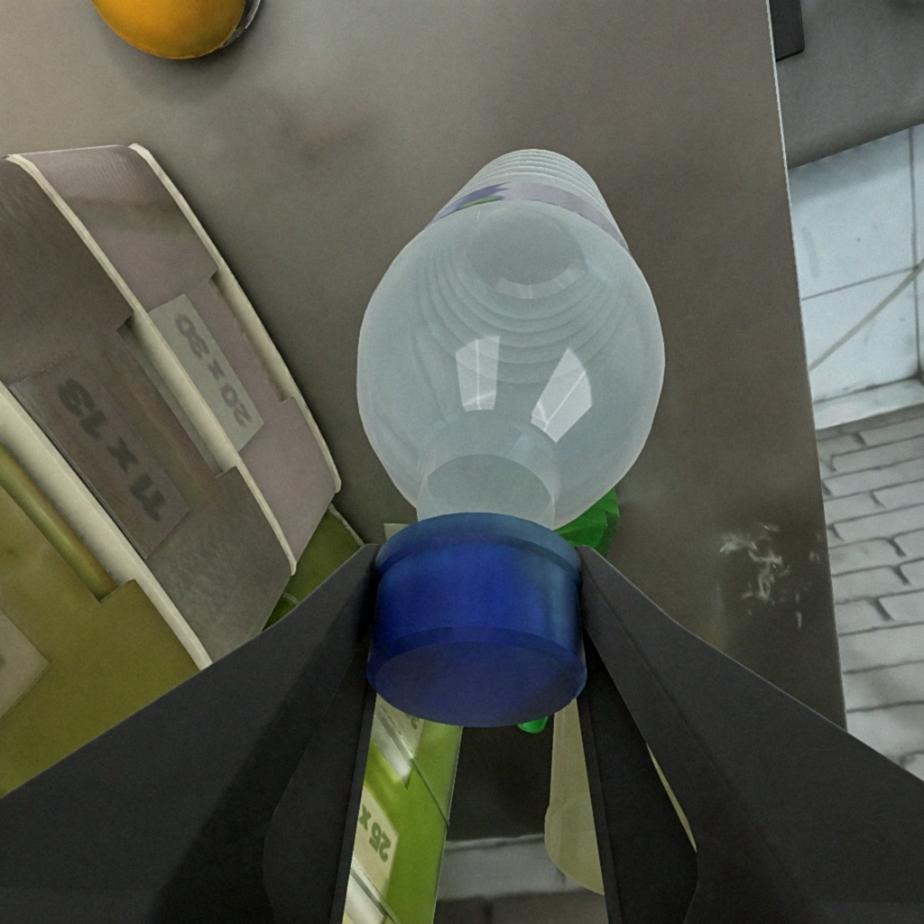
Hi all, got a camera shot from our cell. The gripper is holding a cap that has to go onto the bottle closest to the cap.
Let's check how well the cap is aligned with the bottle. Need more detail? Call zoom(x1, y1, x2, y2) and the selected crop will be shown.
zoom(280, 320, 680, 720)
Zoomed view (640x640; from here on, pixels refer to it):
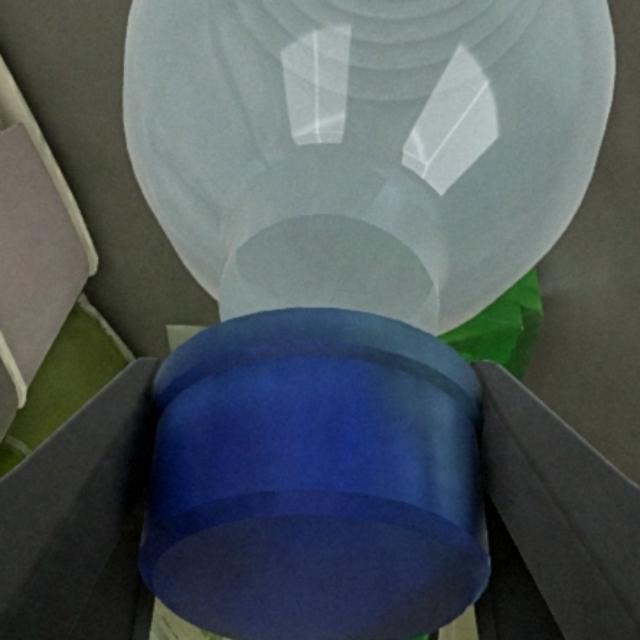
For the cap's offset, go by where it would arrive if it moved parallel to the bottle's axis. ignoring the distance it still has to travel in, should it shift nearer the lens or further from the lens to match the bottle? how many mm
nearer the lens, 4 mm
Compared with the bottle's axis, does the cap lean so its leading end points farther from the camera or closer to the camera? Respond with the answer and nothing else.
closer
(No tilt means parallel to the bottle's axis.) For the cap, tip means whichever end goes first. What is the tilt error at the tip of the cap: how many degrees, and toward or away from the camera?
17° toward the camera
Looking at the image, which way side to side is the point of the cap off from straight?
Left
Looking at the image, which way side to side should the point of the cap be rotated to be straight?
Right
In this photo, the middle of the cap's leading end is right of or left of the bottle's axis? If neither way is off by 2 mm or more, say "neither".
neither
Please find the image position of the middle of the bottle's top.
(327, 311)
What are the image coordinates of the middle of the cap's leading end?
(316, 409)
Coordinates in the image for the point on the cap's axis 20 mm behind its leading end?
(312, 590)
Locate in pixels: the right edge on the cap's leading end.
(479, 420)
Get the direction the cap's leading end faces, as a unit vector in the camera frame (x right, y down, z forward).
[0.03, -0.73, 0.68]
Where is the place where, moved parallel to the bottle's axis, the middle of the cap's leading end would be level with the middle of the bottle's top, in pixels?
(327, 335)
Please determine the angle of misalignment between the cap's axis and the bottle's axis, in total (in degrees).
18 degrees
